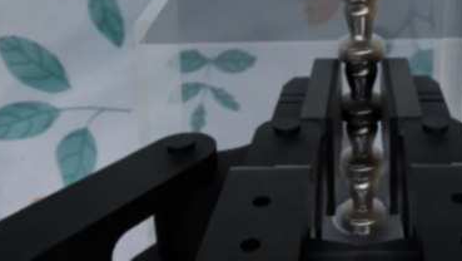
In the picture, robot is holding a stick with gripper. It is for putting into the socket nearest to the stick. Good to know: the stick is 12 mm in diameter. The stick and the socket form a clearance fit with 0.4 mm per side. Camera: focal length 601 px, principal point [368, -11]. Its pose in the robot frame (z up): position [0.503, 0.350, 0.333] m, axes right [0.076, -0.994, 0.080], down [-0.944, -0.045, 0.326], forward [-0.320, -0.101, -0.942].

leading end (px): [363, 224]
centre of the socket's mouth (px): [357, 217]
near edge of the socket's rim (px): [357, 233]
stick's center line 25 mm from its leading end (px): [362, 140]
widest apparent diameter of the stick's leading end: 44 px
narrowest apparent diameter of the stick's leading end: 27 px
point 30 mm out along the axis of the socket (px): [356, 122]
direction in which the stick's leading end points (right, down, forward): [0.01, 0.97, 0.24]
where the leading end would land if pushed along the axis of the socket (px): [363, 230]

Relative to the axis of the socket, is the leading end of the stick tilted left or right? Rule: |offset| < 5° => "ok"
ok

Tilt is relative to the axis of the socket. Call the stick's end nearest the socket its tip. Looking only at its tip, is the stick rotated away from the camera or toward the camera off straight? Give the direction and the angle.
Toward the camera, 5°

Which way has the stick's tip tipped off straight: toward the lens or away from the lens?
Toward the lens, by 5°.

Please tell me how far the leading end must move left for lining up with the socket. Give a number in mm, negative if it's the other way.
2

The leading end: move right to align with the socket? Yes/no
no

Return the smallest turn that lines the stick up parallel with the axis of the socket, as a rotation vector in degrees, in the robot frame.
[0, -5, 0]

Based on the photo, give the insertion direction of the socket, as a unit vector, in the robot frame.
[-1.00, -0.08, 0.00]

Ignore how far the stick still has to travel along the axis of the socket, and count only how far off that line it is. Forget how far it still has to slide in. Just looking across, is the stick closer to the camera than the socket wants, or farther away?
closer

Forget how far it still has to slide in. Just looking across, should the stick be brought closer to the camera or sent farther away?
farther away

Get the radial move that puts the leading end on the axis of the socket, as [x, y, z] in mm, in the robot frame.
[-0.1, 1.2, -5.3]

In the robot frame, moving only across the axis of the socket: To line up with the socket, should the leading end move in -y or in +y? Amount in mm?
1 mm +y
